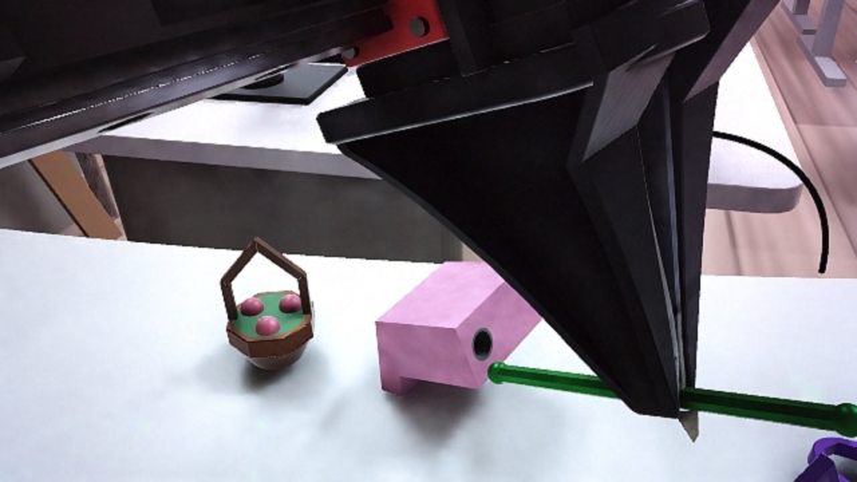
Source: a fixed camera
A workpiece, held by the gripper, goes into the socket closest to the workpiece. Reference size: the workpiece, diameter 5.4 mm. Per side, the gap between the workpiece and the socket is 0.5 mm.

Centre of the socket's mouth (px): x=482, y=344
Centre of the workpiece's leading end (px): x=489, y=371
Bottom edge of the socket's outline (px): x=481, y=357
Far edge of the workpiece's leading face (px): x=496, y=372
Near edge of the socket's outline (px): x=474, y=343
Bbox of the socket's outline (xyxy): [474, 330, 490, 357]
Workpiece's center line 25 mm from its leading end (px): x=579, y=383
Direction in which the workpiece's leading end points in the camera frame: [-0.70, 0.03, 0.72]
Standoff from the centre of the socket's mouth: 4 mm
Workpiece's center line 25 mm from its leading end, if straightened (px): x=581, y=384
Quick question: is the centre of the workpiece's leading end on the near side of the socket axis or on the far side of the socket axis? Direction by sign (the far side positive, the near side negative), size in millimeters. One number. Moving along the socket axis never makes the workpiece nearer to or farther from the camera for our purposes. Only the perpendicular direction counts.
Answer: -1
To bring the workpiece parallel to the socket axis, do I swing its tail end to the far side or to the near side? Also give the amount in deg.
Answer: 1° to the far side
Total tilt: 2°
